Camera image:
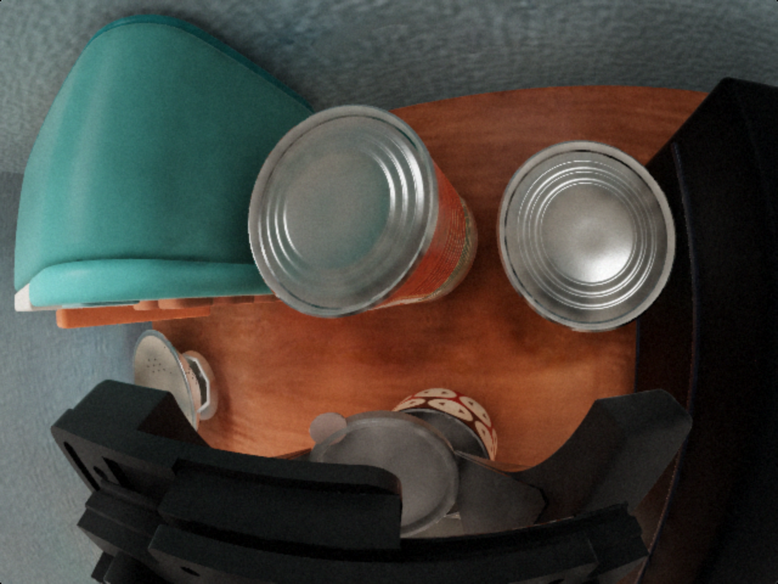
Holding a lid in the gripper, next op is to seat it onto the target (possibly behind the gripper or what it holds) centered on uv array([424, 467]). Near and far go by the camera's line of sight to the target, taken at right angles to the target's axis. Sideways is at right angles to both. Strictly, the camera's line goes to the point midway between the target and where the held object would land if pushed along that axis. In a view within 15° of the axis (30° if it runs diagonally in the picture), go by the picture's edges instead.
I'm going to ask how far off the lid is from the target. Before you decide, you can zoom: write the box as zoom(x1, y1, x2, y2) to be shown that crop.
zoom(220, 244, 560, 584)
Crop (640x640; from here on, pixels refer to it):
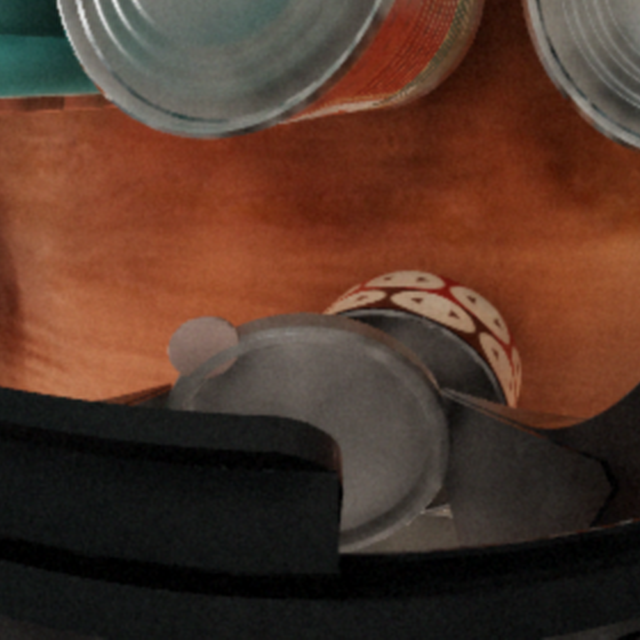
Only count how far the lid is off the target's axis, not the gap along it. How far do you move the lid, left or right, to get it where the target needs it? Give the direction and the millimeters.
13.7 mm right
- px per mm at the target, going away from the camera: 3.2
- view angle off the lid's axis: 34°
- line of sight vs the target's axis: 35°
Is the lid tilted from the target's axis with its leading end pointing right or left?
left
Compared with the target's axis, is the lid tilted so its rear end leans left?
no
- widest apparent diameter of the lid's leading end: 279 px
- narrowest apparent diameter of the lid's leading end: 222 px
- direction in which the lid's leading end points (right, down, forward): [0.01, -0.05, 1.00]
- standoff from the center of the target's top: 15.6 mm
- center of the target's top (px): [384, 420]
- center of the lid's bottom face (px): [306, 435]
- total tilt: 22°
